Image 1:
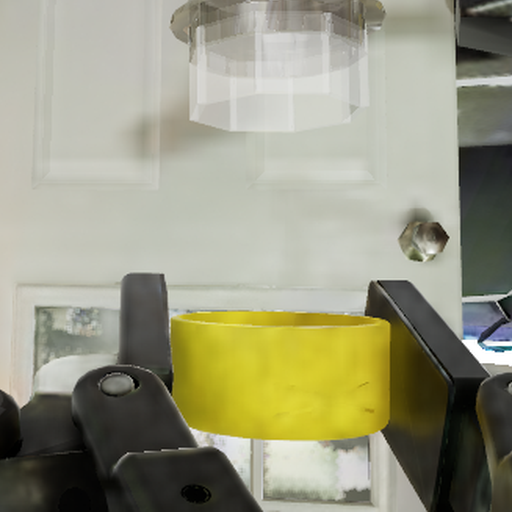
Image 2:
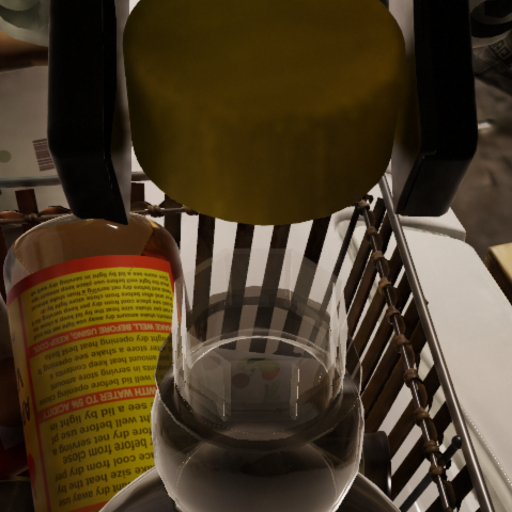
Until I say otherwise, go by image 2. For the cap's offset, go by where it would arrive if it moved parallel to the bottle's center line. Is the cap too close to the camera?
Yes.
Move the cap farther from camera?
Yes
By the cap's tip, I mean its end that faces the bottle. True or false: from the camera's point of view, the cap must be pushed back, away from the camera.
True
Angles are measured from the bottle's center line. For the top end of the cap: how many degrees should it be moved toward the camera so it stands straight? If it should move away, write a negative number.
-6°
